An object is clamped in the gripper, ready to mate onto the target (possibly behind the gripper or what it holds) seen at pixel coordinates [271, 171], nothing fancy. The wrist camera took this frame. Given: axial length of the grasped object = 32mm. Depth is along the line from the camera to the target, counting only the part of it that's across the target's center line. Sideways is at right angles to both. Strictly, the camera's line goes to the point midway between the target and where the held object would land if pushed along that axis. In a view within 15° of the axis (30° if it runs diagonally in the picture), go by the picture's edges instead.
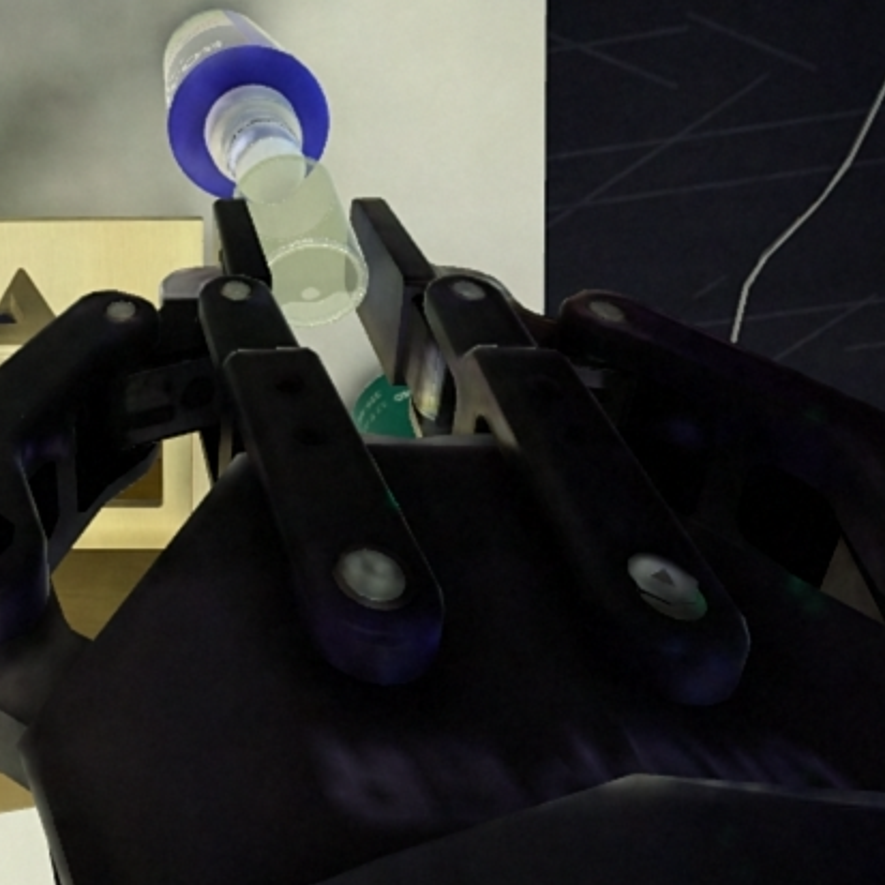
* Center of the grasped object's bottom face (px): (284,199)
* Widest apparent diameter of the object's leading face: 105 px
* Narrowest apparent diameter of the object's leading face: 86 px
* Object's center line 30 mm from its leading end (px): (309,280)
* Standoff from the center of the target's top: 15.4 mm
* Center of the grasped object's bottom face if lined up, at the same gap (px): (280,190)
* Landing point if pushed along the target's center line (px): (274,179)
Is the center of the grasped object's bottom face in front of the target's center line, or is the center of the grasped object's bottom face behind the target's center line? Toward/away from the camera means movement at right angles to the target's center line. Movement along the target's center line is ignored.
Behind
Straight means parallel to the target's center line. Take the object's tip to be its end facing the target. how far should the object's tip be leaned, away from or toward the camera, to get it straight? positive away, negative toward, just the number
+12°
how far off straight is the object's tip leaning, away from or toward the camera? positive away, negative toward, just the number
-12°
